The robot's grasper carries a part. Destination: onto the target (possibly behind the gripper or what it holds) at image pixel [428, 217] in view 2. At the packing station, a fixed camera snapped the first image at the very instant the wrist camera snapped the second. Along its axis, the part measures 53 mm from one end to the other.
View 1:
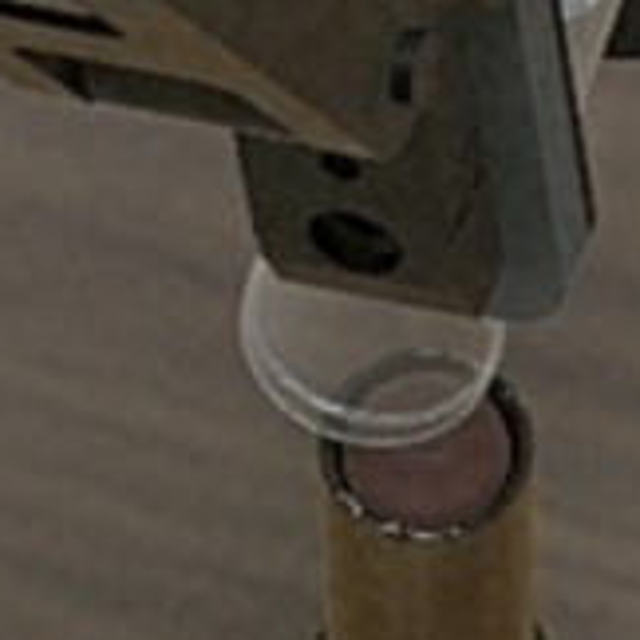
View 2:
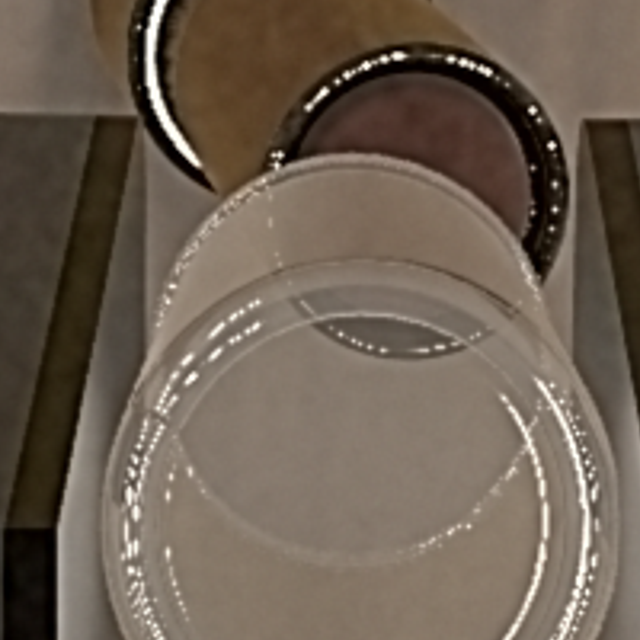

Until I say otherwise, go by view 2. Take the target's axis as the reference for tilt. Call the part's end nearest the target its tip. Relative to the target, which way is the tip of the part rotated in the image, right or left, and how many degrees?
Right, 10 degrees
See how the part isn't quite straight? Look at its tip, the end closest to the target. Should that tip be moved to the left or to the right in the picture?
Left
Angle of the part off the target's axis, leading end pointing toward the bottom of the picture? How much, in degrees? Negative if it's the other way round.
9
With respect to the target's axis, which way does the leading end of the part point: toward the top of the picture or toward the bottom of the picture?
down
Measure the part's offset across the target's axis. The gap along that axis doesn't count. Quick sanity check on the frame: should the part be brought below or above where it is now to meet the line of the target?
Above
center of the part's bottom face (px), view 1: (367,335)
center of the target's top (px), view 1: (425,423)
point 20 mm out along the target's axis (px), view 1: (423,295)
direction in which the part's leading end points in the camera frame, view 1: [-0.18, 0.58, 0.80]
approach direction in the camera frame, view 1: [0.02, 0.49, 0.87]
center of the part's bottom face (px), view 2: (351,354)
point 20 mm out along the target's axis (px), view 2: (521,324)
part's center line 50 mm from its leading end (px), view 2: (360,514)
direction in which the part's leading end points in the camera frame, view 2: [-0.02, 0.14, 0.99]
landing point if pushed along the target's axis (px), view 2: (342,341)
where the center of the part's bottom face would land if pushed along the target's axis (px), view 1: (368,350)
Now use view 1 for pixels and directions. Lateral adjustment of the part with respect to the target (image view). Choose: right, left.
Right
